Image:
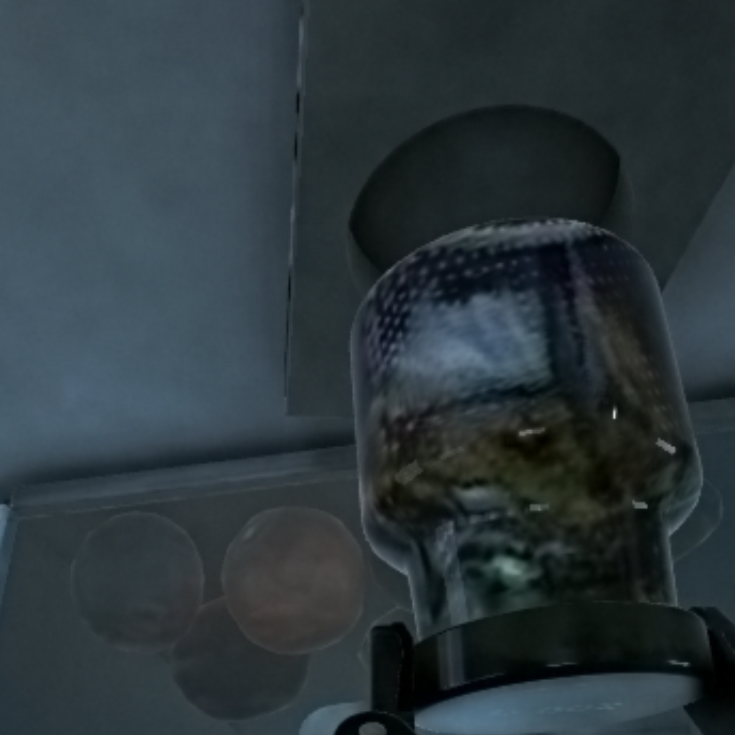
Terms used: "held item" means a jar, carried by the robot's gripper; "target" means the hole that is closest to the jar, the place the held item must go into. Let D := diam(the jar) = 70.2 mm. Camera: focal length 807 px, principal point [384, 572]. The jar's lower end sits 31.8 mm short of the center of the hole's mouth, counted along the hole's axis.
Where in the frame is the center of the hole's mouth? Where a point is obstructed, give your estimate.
[488, 245]
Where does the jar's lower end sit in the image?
[499, 323]
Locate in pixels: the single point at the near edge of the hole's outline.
[467, 110]
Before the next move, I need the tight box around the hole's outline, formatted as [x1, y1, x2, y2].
[347, 105, 634, 347]
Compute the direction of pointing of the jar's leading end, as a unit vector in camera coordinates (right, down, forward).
[-0.07, -0.93, 0.36]
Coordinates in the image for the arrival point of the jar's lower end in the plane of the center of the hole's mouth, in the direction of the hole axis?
[484, 230]
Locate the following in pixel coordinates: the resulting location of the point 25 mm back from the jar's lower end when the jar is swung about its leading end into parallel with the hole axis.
[512, 407]
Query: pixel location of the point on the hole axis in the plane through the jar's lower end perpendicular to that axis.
[503, 337]
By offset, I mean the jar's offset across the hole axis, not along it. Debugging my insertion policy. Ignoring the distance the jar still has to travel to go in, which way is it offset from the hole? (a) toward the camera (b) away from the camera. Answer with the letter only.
a
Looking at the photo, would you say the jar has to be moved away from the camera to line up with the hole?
Yes
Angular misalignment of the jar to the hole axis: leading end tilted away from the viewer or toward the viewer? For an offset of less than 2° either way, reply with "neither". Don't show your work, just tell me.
Toward
